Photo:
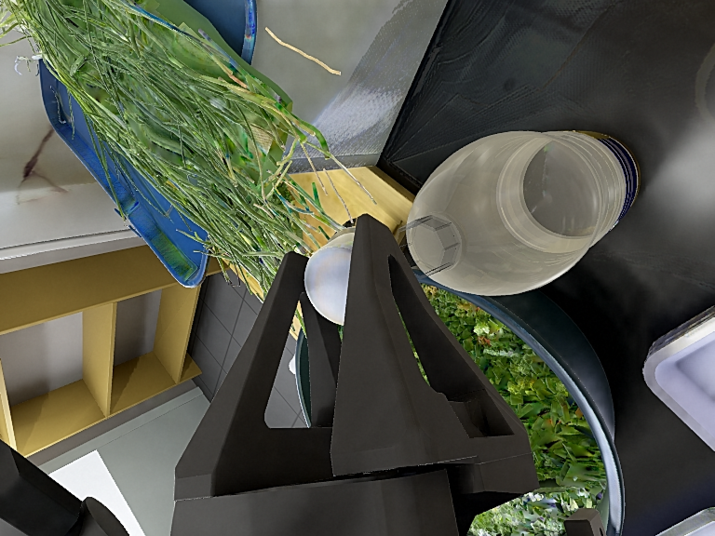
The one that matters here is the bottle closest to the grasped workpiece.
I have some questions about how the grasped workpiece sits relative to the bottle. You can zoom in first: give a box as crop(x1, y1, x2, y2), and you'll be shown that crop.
crop(250, 170, 460, 380)
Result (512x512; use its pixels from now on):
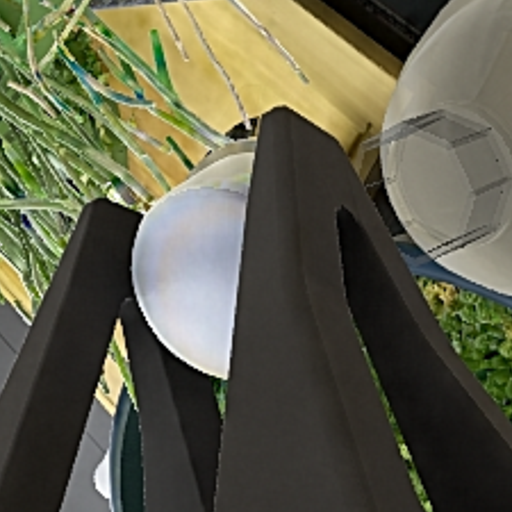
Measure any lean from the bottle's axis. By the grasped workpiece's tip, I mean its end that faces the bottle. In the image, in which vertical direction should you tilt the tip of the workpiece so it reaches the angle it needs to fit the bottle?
Down
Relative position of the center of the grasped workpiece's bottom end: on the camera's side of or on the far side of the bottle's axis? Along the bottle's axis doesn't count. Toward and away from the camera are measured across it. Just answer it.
far side
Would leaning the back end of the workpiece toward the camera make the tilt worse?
Yes
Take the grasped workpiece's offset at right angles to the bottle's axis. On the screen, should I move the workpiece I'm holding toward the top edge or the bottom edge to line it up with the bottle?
bottom
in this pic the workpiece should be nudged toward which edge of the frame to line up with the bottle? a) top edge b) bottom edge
b
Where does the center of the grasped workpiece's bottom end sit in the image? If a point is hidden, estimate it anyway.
(273, 242)
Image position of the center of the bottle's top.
(408, 195)
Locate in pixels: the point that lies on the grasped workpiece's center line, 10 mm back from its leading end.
(246, 266)
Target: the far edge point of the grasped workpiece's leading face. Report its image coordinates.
(192, 278)
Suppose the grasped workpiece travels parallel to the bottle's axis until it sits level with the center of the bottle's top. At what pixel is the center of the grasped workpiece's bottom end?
(391, 195)
